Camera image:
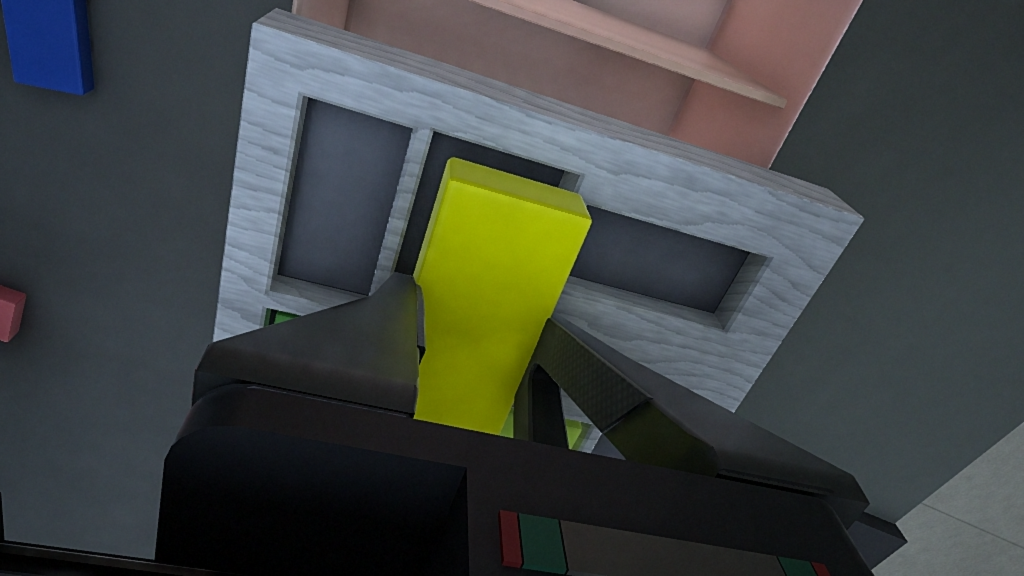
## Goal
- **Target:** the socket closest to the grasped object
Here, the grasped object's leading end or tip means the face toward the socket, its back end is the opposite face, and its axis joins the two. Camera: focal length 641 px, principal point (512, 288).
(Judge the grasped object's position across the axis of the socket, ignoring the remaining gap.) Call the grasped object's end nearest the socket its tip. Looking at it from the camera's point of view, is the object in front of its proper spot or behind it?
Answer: behind
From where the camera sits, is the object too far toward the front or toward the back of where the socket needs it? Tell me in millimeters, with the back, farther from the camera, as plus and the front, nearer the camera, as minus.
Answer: +2.1 mm
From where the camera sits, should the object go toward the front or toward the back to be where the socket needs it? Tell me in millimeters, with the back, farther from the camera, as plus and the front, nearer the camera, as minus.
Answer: -2.1 mm
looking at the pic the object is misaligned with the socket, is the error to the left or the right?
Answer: to the right
